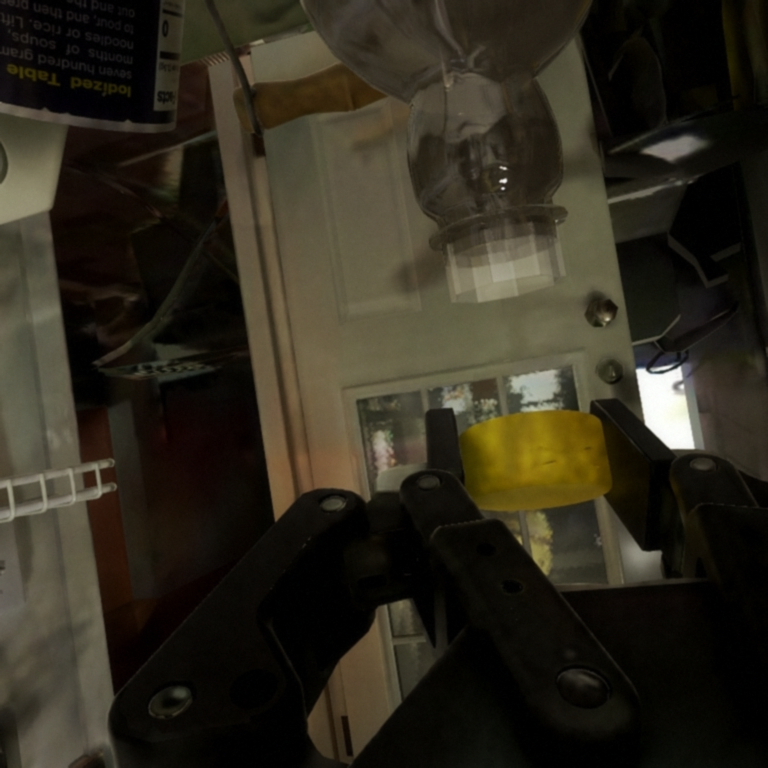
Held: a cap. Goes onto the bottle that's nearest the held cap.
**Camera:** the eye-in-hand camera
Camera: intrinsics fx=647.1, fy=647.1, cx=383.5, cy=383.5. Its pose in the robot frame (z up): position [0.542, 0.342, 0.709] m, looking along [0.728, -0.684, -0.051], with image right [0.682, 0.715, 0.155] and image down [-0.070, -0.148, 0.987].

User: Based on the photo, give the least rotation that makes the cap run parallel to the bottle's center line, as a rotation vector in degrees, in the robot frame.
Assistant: [9, 16, 0]
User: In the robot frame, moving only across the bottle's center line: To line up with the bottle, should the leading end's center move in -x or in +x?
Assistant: +x
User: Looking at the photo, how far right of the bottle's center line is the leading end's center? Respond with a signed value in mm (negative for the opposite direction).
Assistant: -1
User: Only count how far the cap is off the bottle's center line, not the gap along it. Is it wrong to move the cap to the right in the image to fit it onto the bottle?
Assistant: No
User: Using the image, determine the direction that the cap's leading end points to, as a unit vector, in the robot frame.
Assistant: [0.28, -0.15, -0.95]
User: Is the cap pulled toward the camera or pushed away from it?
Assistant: pulled
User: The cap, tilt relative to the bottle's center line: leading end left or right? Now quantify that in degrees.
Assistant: 1 degree right
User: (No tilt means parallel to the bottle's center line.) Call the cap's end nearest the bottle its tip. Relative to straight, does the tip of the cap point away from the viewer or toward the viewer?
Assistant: away
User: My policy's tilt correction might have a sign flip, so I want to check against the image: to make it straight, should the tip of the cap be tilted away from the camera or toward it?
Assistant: The tip should be tilted toward the camera.
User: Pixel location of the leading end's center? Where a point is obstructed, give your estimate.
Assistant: (528, 432)
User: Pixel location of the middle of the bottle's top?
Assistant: (507, 290)
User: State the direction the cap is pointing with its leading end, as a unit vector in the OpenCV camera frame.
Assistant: [-0.06, -0.93, 0.36]
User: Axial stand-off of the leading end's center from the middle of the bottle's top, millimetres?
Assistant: 36 mm
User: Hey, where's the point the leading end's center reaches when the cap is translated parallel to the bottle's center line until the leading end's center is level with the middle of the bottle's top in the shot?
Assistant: (504, 289)
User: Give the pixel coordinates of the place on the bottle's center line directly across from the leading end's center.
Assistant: (530, 431)
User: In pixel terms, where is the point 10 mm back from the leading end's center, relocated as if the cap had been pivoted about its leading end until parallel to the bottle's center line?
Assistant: (535, 473)
